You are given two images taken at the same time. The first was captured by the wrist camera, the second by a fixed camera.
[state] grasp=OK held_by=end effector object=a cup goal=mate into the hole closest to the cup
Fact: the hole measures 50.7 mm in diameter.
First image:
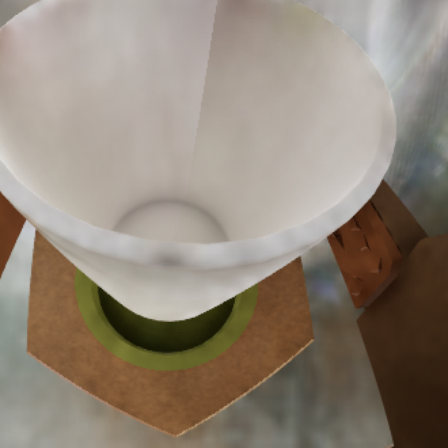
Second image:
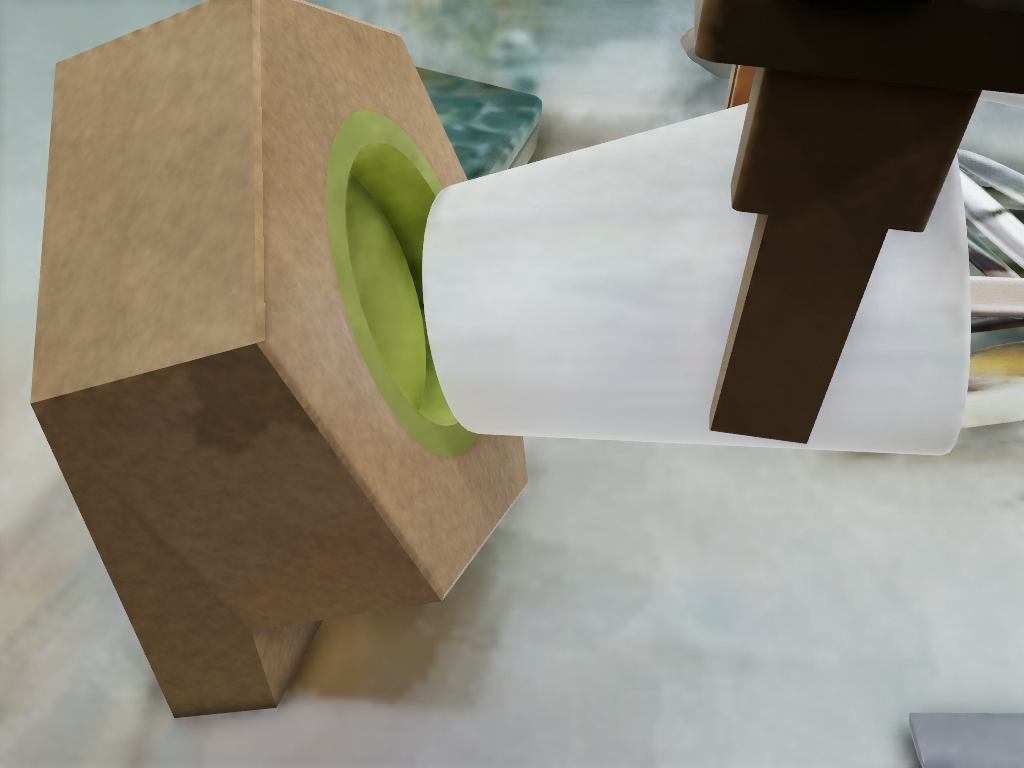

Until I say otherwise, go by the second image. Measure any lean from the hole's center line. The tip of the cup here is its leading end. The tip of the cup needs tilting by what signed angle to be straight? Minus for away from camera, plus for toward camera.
-2°
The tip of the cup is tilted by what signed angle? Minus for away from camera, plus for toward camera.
+2°
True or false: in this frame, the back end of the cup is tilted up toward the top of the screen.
False
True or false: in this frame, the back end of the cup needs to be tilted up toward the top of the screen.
True
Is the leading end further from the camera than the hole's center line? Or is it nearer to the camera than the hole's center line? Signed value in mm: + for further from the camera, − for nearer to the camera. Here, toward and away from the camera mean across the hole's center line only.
3.0
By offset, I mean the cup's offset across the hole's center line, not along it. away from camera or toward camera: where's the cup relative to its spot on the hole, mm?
away from camera, 3.0 mm
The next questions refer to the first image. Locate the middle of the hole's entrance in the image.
(166, 279)
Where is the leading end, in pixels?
(168, 255)
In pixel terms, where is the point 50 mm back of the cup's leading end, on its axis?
(176, 159)
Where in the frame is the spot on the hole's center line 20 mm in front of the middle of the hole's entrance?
(164, 267)
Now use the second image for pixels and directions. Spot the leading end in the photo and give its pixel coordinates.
(465, 310)
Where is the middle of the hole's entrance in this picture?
(420, 284)
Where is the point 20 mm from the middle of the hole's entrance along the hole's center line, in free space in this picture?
(526, 255)
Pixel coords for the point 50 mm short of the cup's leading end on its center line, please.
(755, 279)
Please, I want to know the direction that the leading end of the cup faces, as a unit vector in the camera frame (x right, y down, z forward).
[-0.96, 0.08, 0.26]
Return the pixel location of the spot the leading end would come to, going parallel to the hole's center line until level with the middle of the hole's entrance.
(436, 318)
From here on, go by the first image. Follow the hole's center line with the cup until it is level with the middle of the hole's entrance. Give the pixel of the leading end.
(168, 259)
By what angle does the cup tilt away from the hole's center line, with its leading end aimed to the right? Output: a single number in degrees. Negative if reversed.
-3
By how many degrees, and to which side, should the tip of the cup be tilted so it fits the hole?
3° to the right
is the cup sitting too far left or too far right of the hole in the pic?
too far right
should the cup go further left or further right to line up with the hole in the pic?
further left
